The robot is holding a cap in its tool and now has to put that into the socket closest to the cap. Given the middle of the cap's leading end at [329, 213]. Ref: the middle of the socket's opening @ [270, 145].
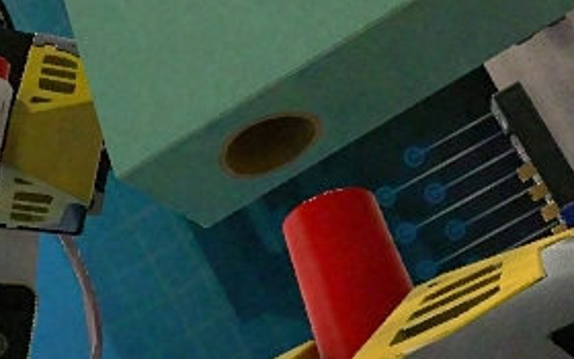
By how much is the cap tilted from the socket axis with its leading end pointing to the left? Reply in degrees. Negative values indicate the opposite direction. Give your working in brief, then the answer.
Leading end at [329, 213]
20 mm back along its center line: [371, 332]
If it were straight, that would be at [380, 328]
The difference has a component of 10.3 px to the left
At about 6.92 px/mm, that's 10.3 / 6.92 = 1.5 mm
Its back end leans asin(1.5 / 20) = 4° that way, so its leading end points to the right
Answer: -4
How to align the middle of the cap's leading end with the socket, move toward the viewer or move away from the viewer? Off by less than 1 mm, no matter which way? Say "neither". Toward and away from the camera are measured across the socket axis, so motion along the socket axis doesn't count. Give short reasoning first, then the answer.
Leading end at [329, 213], socket at [270, 145]
Gap along the axis ≈ 21.3 mm
Pushed straight in, it lands at [283, 110]
Its miss has a component of 26.7 px toward the viewer
Scale that way ≈ 2.95 px/mm
Offset = 26.7 / 2.95 = 9.1 mm
Answer: away
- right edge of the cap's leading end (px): [374, 196]
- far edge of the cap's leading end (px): [336, 232]
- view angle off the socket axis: 59°
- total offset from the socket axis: 10.1 mm
